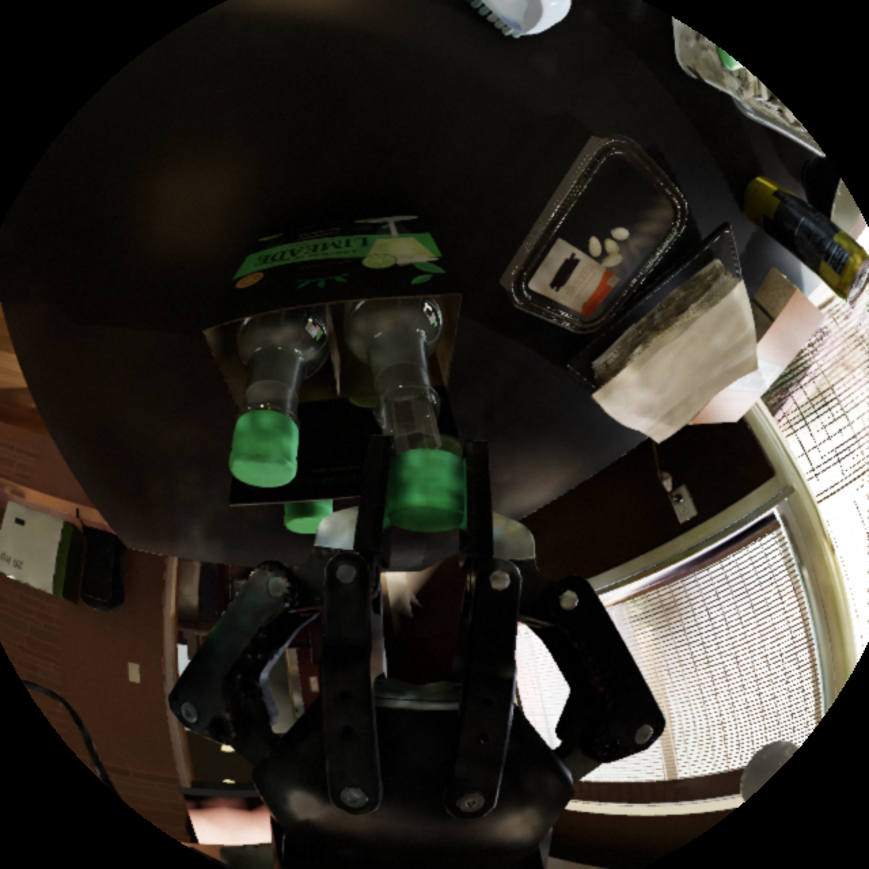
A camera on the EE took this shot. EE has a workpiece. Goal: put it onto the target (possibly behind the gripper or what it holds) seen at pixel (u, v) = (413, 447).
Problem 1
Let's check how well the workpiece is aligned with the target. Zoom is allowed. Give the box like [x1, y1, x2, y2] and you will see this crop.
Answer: [350, 390, 510, 550]
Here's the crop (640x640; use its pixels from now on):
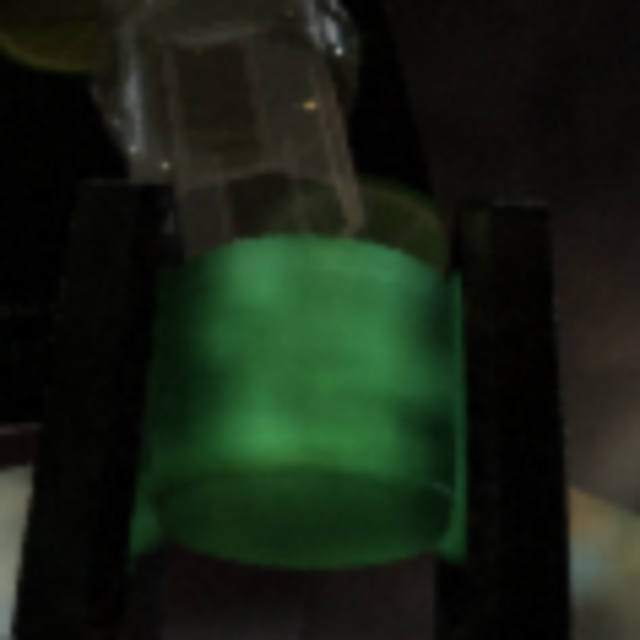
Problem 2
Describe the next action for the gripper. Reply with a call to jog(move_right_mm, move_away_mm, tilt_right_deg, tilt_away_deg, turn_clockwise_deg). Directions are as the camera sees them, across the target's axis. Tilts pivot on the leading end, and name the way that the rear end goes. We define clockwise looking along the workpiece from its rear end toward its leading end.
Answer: jog(-3.5, 1.3, 12, 0, 0)
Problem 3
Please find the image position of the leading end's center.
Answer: (309, 312)
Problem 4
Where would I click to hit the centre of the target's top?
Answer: (252, 229)
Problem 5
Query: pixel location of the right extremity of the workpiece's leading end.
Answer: (462, 310)
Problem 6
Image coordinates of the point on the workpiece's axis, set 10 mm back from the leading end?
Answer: (305, 423)
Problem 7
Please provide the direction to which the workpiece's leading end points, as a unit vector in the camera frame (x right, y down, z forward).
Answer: [0.02, -0.83, 0.56]
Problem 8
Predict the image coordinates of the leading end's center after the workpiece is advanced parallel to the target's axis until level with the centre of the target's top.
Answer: (290, 213)
